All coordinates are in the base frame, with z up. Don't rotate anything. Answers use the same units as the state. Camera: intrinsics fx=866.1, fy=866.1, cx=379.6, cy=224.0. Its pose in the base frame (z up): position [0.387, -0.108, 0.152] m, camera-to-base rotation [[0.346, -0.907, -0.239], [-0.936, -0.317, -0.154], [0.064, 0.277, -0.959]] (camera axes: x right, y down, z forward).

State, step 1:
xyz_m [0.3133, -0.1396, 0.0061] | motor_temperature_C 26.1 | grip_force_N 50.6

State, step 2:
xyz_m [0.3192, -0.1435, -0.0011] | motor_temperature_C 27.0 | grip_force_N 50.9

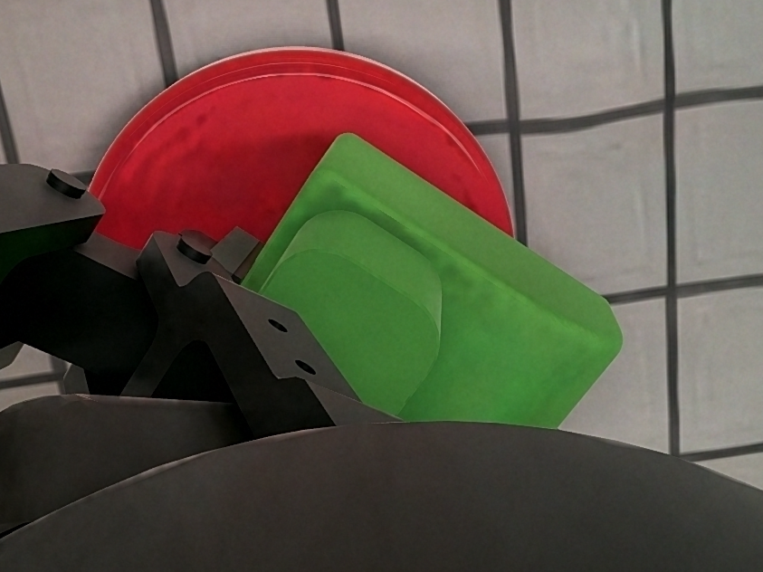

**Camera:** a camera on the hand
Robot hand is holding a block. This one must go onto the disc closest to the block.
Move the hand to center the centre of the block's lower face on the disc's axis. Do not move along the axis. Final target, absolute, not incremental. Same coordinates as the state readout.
[0.3212, -0.1221, -0.0011]
